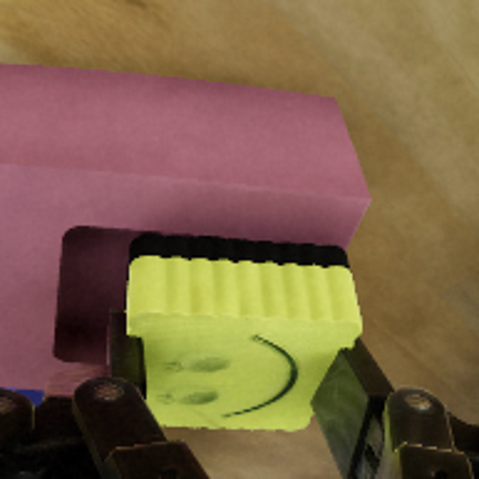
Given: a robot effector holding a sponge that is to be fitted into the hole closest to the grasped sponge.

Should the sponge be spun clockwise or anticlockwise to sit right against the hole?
clockwise

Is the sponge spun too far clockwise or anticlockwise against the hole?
anticlockwise

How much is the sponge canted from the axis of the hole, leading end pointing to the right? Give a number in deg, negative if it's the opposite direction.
1

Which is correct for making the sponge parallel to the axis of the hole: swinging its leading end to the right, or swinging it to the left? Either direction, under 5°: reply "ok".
ok

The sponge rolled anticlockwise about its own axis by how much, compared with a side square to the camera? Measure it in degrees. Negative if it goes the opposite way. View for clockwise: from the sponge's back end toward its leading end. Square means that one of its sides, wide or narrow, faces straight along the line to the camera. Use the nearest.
-12

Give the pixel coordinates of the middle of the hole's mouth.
x=167, y=309

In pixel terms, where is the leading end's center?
x=225, y=306

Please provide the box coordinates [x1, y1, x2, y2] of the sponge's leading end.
[118, 231, 351, 364]

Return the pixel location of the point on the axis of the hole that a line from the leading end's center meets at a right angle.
x=168, y=314

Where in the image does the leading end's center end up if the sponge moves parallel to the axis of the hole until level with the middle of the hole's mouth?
x=224, y=301

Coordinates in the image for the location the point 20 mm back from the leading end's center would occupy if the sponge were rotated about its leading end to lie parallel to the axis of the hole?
x=232, y=374
